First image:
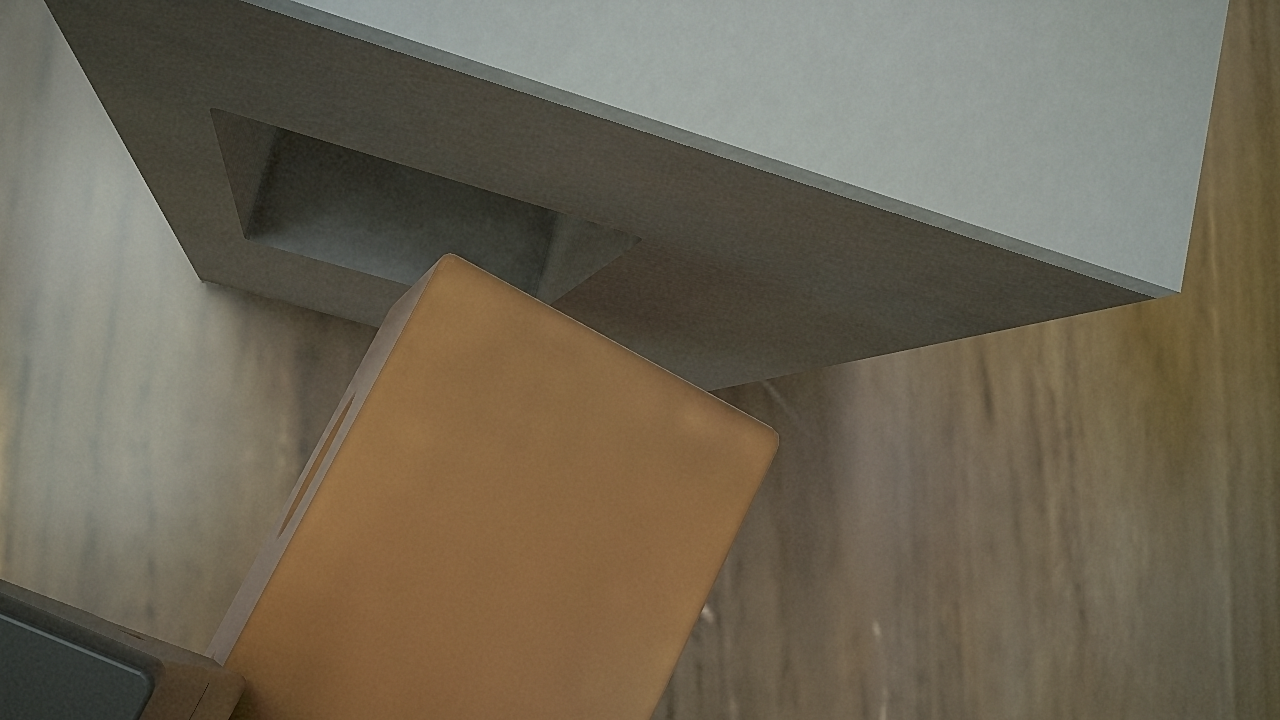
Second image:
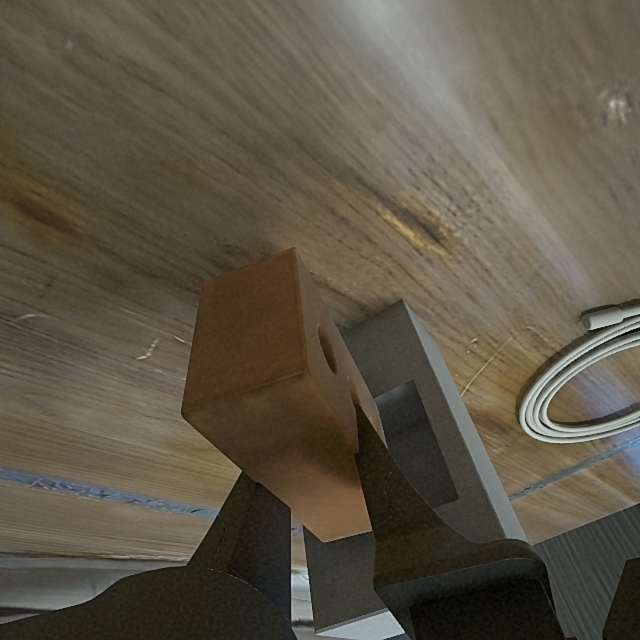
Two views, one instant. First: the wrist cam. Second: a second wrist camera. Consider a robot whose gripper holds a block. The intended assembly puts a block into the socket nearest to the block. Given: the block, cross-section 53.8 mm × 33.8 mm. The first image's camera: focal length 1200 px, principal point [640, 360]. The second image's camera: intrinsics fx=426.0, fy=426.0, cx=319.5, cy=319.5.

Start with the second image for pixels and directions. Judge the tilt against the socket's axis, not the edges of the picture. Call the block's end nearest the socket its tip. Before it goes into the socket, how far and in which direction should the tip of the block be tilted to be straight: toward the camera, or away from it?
6° toward the camera
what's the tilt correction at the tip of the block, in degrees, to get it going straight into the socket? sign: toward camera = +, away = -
+6°
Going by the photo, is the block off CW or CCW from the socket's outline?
It's off 2° CW.
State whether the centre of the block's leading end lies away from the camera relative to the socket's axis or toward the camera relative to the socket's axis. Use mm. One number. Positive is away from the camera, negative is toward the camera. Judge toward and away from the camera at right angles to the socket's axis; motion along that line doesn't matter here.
6.7
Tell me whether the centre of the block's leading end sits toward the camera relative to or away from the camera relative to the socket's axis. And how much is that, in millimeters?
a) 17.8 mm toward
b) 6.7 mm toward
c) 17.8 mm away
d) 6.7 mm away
d
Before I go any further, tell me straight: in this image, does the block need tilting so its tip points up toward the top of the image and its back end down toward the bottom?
Yes
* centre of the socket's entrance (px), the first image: [408, 238]
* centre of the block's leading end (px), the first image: [557, 355]
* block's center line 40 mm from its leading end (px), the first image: [379, 705]
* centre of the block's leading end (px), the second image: [353, 469]
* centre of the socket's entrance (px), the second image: [395, 449]
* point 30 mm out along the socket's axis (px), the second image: [362, 423]
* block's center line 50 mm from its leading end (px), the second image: [310, 409]
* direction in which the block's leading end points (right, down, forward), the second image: [0.36, 0.66, 0.66]
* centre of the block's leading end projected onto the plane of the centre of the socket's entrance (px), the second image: [362, 475]
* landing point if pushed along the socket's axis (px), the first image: [577, 277]
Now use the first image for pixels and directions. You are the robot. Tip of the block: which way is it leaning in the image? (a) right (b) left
a
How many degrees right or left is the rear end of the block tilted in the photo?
13° left.
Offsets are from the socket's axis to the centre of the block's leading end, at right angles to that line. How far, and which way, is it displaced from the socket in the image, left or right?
18.5 mm right
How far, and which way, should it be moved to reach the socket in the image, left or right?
18.5 mm left
